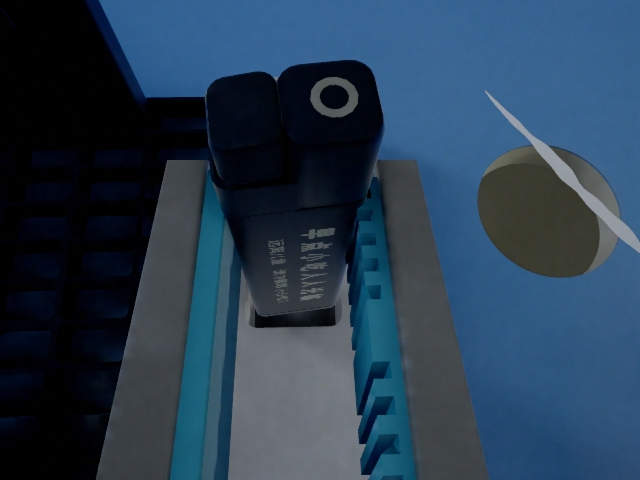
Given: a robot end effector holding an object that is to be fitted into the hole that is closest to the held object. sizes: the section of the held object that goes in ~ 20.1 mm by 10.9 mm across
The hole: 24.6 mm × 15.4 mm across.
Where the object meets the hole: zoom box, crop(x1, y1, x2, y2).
crop(180, 140, 390, 350)
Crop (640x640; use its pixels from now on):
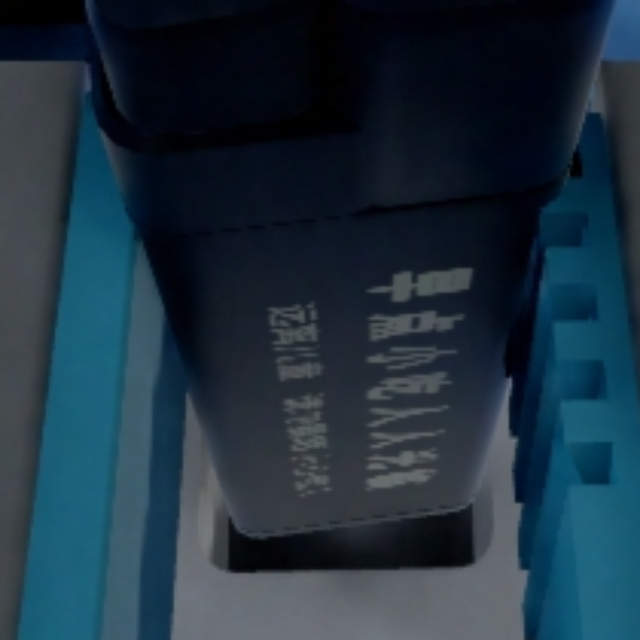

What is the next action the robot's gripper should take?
Turn the object 7 deg clockwise, as seen from its top. Then push it straight in.

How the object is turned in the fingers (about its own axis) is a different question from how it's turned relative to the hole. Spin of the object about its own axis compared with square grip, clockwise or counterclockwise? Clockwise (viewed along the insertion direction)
counterclockwise

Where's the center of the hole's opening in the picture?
(346, 479)

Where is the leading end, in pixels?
(350, 461)

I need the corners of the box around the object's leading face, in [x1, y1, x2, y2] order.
[218, 381, 483, 544]

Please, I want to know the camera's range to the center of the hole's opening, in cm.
13.6 cm

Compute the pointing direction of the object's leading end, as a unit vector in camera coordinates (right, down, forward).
[-0.04, 0.35, 0.94]

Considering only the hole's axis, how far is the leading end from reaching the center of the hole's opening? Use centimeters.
Can't tell exactly when looking along the axis: probably 0.30 to 1.70 cm. A side view would help.

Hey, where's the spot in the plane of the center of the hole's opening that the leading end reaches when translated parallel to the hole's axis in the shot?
(351, 478)
